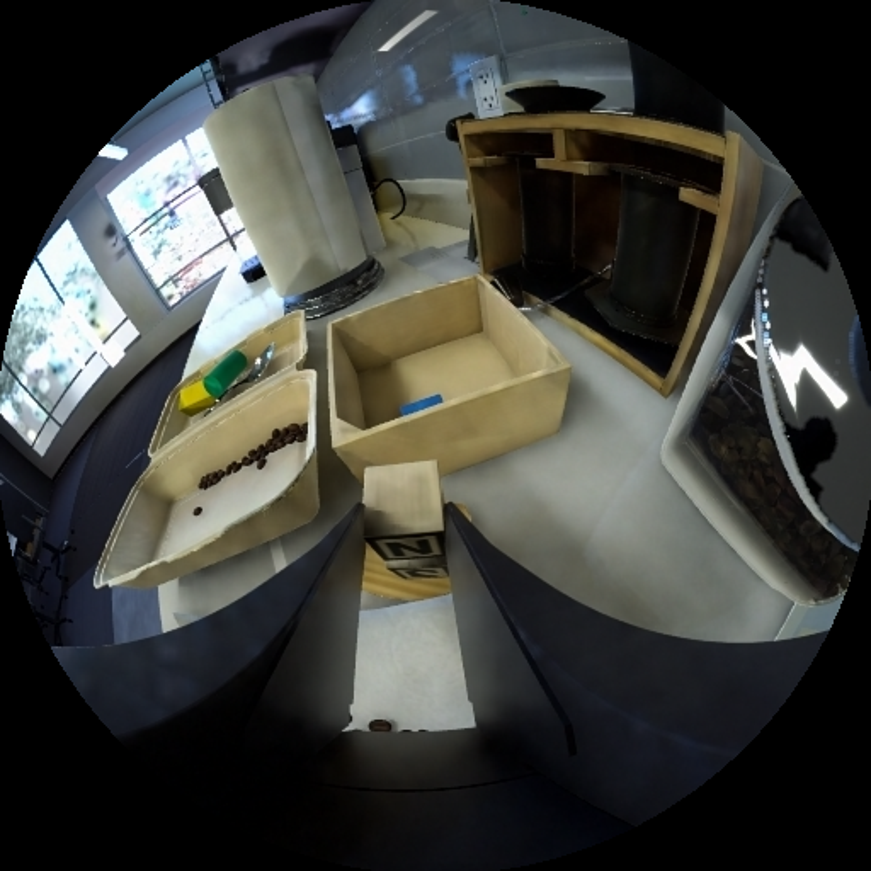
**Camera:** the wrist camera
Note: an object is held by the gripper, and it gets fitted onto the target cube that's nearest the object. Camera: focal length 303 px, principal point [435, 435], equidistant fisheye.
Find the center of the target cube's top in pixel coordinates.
[415, 537]

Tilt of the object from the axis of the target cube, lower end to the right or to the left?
Left

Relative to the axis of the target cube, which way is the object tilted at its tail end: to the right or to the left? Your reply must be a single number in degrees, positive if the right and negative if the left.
+5

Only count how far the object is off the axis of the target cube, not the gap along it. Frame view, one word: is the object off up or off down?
up

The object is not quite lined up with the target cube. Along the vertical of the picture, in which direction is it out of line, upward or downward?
Upward

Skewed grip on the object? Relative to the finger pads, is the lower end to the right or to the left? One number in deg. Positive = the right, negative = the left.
+9

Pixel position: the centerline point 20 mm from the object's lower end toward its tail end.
[407, 509]

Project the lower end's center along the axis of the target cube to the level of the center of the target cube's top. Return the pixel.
[417, 531]

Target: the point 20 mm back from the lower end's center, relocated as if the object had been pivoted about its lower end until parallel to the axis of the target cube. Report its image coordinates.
[402, 512]

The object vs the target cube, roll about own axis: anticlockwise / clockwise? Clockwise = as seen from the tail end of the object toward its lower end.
Anticlockwise

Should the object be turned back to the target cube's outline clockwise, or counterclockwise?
clockwise

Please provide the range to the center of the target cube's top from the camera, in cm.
14.2 cm

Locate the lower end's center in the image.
[415, 528]

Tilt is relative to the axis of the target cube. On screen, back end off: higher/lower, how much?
Higher, 4°
